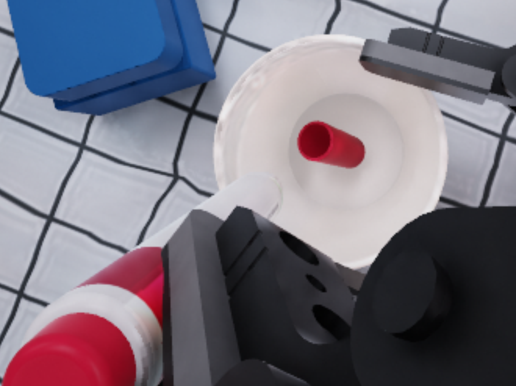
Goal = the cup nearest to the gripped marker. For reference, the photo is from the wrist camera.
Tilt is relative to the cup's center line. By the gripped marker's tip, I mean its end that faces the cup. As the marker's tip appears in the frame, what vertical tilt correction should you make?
Tip tilted down
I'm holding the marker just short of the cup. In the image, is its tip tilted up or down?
Up
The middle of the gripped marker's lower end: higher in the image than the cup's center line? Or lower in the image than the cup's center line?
Lower
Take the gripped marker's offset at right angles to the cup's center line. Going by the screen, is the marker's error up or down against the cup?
The error is down on the screen.
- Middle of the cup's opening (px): [327, 149]
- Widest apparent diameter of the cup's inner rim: 221 px
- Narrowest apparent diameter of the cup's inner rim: 217 px
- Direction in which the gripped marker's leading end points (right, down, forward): [0.06, 0.03, 1.00]
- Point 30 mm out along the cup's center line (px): [317, 149]
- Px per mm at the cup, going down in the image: 3.2
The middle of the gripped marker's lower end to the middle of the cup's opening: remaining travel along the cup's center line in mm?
Can't tell exactly when looking along the axis: roughly 0 to 19 mm. A look from the side would settle it.
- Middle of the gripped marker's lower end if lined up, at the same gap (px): [326, 149]
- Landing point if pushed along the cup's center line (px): [268, 188]
